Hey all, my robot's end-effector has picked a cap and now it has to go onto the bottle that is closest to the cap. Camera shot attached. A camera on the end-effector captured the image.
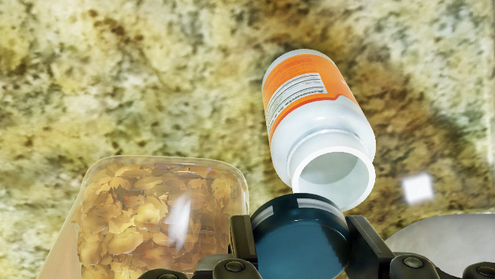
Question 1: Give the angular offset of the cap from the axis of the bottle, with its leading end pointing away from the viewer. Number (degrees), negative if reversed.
-4
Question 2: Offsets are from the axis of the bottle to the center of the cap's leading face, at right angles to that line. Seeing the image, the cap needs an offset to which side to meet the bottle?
The right
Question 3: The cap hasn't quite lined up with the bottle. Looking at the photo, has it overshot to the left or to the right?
It has overshot to the left.
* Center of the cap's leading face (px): (295, 230)
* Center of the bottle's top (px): (333, 181)
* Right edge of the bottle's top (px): (375, 171)
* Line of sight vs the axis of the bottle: 38 degrees
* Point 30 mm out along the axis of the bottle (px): (349, 229)
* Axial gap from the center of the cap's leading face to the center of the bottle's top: 25.3 mm
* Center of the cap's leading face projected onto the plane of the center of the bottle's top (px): (288, 190)
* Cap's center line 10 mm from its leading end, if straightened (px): (298, 248)
